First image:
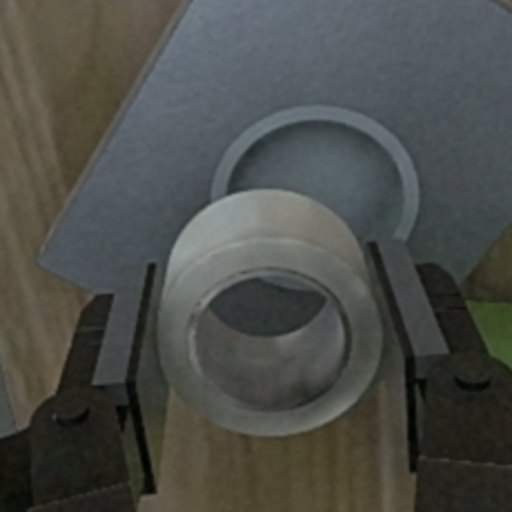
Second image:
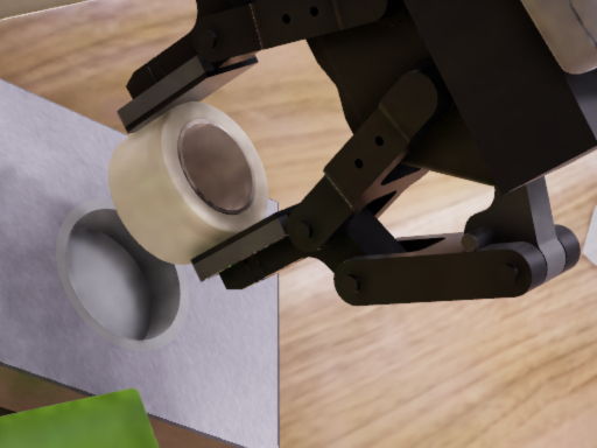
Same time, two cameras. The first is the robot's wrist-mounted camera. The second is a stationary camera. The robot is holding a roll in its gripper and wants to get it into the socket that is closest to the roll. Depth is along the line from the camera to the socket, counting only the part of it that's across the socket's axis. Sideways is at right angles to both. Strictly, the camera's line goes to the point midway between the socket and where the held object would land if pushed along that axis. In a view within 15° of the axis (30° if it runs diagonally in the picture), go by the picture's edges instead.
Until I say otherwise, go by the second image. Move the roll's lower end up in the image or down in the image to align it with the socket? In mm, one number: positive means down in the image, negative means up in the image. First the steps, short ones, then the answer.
Leading end at (161, 200), socket at (124, 273)
Gap along the axis ≈ 28.0 mm
Pushed straight in, it lands at (102, 239)
Its miss has a component of 41.1 px up in the image
Scale that way ≈ 3.47 px/mm
Offset = 41.1 / 3.47 = 11.8 mm
=> 11.8
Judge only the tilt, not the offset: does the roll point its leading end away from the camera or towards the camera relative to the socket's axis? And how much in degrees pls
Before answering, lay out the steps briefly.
If it were straight, the roll would be seen about 47° from end-on
It's seen about 51° from end-on
Its rear end leans 51 - 47 = 4° away from the camera, so its leading end points towards the camera
=> Towards, 4°
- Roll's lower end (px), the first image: (266, 279)
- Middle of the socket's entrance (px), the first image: (314, 202)
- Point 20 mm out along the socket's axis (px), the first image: (321, 247)
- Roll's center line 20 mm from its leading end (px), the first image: (268, 333)
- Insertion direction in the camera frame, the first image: [0.03, -0.39, 0.92]
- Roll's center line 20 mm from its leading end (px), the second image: (210, 170)
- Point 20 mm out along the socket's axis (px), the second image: (166, 247)
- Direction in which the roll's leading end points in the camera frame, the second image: [-0.71, 0.40, 0.58]
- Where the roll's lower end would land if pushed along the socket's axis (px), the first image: (264, 213)
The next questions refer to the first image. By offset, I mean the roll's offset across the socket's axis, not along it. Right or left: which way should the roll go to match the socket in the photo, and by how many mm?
Right, 11.7 mm
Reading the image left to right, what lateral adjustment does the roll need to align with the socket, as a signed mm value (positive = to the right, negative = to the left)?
+11.7 mm
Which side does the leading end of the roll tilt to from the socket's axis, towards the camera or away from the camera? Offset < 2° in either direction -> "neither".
Away
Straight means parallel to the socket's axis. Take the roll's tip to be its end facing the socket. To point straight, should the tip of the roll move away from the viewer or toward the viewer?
toward
